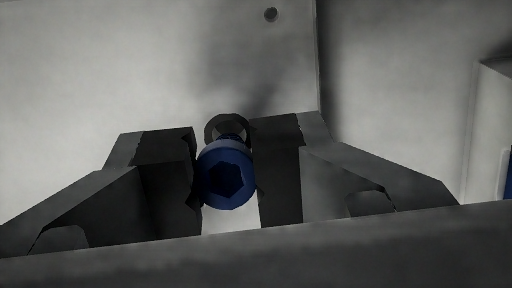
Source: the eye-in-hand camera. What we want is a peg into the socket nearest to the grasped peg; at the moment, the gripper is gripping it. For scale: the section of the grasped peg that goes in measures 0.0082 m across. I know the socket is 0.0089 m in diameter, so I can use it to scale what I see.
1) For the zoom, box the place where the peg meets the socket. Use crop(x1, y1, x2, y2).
crop(150, 80, 330, 260)
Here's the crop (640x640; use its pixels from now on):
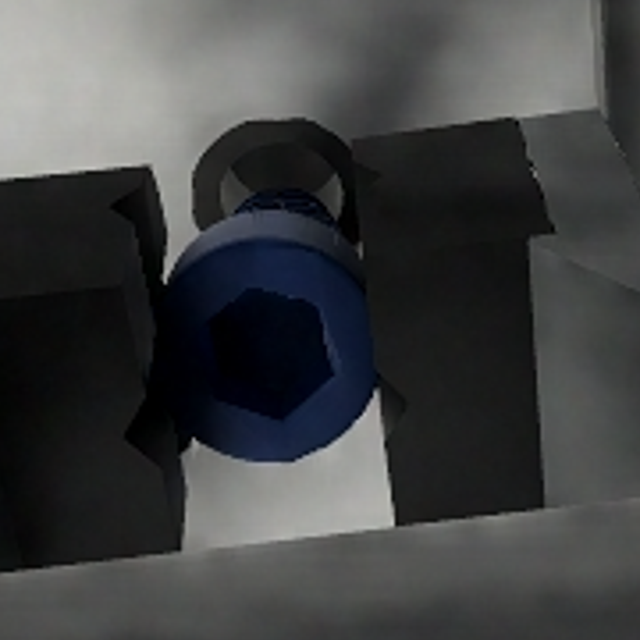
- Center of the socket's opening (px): [281, 199]
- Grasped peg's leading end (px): [282, 241]
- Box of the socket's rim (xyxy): [219, 142, 343, 255]
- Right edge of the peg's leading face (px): [340, 244]
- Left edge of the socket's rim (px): [219, 197]
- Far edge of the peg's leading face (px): [280, 297]
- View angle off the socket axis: 24 degrees
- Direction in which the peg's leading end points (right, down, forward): [-0.03, -0.20, 0.98]
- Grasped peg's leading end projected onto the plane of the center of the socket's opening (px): [283, 231]

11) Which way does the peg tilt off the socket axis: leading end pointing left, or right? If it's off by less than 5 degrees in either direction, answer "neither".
neither

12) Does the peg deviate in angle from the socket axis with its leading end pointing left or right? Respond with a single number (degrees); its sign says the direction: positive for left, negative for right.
-1

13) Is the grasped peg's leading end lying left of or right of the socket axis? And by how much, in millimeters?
0.2 mm right

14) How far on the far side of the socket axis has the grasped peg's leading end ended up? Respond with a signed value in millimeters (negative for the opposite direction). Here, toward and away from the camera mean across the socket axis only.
2.5

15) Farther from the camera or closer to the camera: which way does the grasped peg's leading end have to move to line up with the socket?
Closer

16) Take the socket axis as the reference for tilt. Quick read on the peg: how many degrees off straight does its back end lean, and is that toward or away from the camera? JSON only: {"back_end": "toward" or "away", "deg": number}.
{"back_end": "toward", "deg": 13}

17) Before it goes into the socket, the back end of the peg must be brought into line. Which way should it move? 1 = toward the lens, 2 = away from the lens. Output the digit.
2
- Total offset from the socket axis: 2.5 mm
